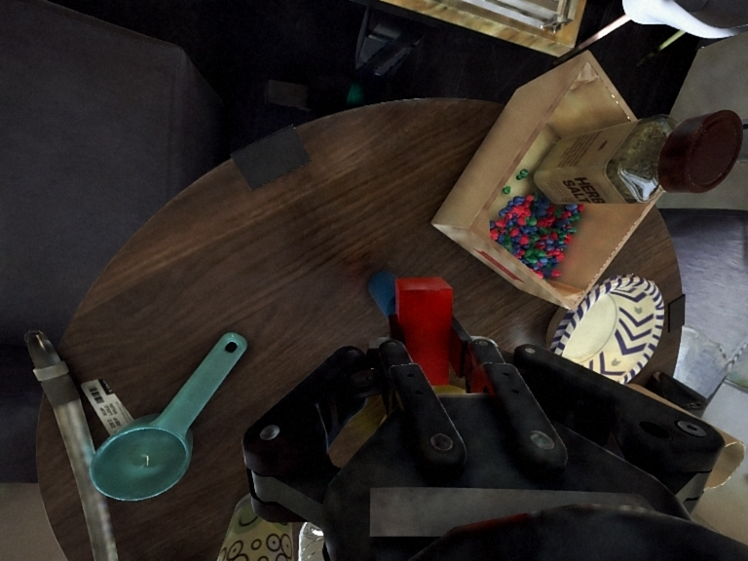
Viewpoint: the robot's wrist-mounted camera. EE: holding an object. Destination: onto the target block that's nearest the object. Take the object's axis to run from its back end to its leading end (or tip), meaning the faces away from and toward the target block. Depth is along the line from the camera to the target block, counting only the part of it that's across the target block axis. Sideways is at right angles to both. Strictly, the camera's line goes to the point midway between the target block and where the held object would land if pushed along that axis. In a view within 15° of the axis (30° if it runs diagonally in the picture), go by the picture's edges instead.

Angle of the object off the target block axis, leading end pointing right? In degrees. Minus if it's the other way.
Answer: 8
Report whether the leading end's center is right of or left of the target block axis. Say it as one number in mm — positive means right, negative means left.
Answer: 1.5
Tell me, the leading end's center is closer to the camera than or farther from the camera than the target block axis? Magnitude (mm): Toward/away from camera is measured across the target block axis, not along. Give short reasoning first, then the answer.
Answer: Leading end at (417, 320), target block at (405, 310)
Gap along the axis ≈ 13.8 mm
Pushed straight on, it lands at (410, 312)
Its miss has a component of 4.3 px farther from the camera
Scale that way ≈ 1.2 px/mm
Offset = 4.3 / 1.2 = 3.6 mm
So: farther, 3.6 mm
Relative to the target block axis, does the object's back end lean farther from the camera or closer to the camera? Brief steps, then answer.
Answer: Leading end at (417, 320)
20 mm back along its center line: (423, 333)
If it were straight, that would be at (430, 334)
The difference has a component of 5.0 px closer to the camera
At about 1.37 px/mm, that's 5.0 / 1.37 = 3.6 mm
Its back end leans asin(3.6 / 20) = 10° that way, so its leading end points farther from the camera
So: closer
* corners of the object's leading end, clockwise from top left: (395, 277), (440, 276), (437, 359), (396, 360)
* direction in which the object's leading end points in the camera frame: [-0.01, -0.24, 0.97]
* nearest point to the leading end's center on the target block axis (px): (412, 318)
